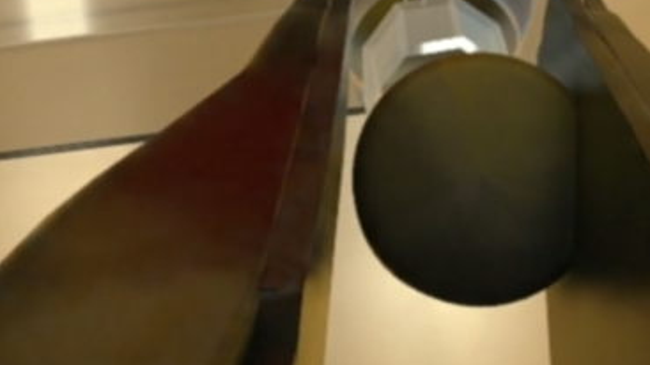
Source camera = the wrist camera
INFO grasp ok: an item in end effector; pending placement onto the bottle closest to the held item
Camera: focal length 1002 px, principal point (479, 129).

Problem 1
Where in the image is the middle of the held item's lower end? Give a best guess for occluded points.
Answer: (465, 190)

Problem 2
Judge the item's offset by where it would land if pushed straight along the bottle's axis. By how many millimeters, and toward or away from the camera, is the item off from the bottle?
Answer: 5.1 mm away from the camera.

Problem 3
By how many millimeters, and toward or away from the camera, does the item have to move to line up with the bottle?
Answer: 5.1 mm toward the camera.

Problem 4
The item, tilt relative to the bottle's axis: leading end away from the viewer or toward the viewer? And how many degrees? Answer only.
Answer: away, 36°

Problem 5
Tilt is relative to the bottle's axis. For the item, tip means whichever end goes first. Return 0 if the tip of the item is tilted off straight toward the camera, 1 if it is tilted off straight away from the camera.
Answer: 1

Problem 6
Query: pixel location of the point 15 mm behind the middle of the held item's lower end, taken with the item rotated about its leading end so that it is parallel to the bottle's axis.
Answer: (477, 262)

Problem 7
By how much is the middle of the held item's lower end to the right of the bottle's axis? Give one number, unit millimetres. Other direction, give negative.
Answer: 1.1

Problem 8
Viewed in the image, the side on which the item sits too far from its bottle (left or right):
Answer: Right

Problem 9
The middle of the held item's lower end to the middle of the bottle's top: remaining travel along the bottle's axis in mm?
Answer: 12.1 mm

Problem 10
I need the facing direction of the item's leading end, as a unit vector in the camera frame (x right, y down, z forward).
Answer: [-0.11, 0.14, 0.98]

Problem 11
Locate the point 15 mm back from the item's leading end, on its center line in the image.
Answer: (478, 179)

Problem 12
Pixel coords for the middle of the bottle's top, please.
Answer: (443, 110)

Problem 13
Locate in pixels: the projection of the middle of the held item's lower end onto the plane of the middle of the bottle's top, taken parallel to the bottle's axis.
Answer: (456, 143)

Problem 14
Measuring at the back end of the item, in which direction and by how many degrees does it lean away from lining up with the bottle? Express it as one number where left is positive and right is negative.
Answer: -6°

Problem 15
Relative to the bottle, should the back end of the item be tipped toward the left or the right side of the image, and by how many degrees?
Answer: Toward the left side, 6 degrees
